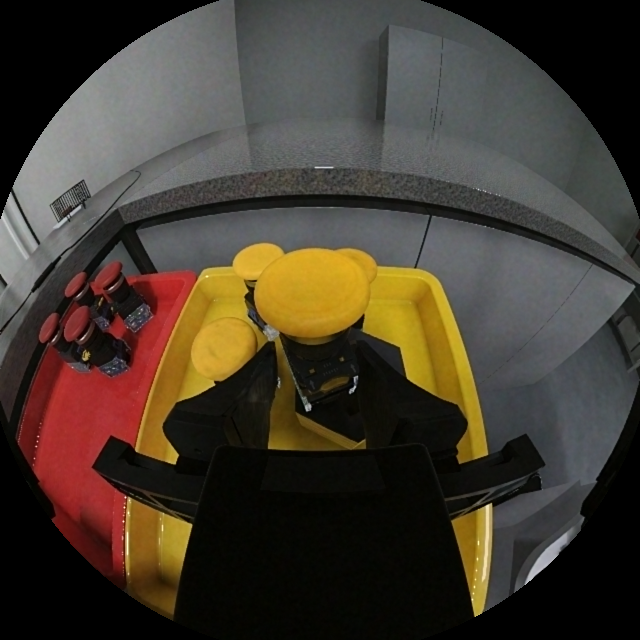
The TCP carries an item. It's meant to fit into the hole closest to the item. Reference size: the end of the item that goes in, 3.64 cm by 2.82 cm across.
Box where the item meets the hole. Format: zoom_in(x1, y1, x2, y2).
zoom_in(250, 220, 460, 430)
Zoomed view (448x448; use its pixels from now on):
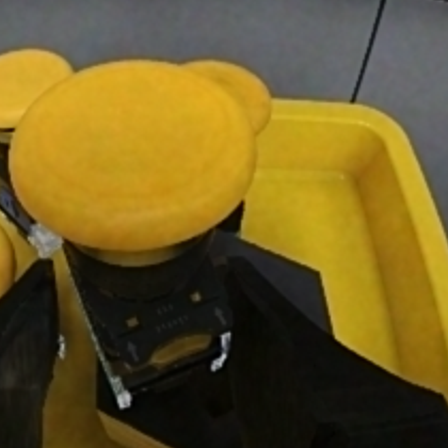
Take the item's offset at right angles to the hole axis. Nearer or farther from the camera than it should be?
nearer
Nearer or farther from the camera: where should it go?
farther
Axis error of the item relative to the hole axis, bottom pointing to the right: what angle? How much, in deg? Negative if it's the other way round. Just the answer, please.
1
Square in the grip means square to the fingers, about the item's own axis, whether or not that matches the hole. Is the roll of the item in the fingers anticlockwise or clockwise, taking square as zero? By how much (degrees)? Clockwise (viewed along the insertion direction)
22 degrees anticlockwise
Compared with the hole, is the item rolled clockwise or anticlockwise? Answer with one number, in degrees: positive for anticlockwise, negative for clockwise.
-9
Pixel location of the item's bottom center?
(148, 337)
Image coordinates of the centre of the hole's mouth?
(219, 336)
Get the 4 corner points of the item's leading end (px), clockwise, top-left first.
(79, 307), (171, 272), (221, 367), (121, 409)
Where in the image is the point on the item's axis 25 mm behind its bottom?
(144, 292)
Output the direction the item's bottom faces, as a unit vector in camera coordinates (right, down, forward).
[0.03, 0.62, 0.79]
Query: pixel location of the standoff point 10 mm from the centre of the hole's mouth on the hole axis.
(223, 321)
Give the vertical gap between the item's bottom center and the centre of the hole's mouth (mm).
4.0
